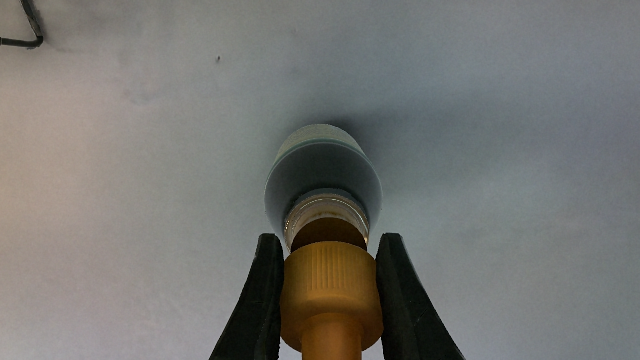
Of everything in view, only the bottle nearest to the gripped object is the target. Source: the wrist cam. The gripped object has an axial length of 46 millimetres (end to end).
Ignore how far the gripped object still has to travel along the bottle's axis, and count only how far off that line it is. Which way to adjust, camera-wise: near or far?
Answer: Near.
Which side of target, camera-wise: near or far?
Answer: Far.
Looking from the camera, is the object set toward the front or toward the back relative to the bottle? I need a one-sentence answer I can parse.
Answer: It is set toward the back.
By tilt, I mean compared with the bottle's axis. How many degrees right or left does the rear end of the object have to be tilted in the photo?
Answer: 3.1° right.
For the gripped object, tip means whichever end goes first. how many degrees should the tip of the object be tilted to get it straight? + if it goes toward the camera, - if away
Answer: -25.5°
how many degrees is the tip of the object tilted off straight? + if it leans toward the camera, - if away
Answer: +25.5°
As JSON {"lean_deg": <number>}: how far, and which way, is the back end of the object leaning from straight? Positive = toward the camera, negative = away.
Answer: {"lean_deg": -25.5}
